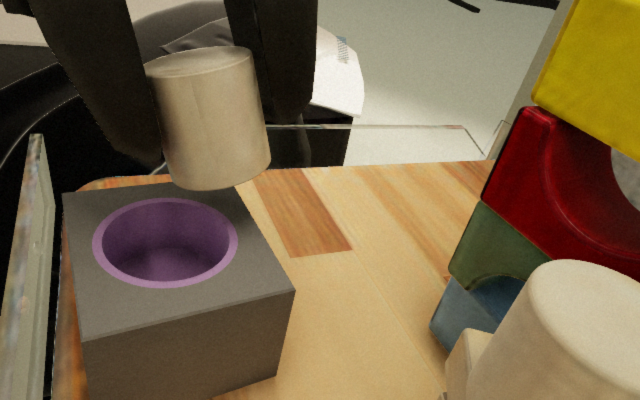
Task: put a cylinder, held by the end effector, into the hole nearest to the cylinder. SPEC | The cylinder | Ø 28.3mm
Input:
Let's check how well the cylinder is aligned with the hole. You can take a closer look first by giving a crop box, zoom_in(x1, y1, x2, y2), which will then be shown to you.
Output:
zoom_in(60, 0, 420, 360)
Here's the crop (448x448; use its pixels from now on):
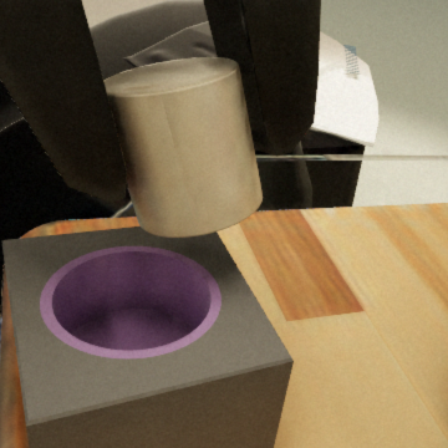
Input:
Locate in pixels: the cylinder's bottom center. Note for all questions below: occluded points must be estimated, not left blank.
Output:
[201, 207]
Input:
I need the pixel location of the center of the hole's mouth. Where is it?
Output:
[134, 295]
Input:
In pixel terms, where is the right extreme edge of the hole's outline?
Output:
[211, 297]
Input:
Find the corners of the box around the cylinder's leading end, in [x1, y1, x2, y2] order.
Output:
[138, 182, 263, 239]
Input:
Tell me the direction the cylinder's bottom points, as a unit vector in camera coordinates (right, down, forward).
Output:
[0.11, 0.86, 0.50]
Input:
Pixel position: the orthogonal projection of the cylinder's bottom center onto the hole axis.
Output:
[135, 241]
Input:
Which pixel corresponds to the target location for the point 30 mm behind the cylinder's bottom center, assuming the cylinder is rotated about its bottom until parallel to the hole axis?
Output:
[212, 80]
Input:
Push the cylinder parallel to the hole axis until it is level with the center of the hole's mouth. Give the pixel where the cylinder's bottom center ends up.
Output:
[197, 258]
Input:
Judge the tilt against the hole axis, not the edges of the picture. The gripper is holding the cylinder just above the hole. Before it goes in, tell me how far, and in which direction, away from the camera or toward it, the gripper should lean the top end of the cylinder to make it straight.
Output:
8 degrees, toward the camera
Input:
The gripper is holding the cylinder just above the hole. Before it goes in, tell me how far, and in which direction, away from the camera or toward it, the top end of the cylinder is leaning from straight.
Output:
8 degrees, away from the camera
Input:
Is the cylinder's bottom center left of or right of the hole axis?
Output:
Right
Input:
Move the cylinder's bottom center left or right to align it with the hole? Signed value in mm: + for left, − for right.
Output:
13
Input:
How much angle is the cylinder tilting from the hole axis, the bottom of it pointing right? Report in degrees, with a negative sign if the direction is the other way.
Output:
16
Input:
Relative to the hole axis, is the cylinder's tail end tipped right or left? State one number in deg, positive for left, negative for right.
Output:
16
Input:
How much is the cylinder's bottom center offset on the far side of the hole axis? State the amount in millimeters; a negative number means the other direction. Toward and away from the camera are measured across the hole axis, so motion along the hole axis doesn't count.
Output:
15
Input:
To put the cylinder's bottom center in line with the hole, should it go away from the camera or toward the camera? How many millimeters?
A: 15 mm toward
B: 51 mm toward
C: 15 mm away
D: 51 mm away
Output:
A
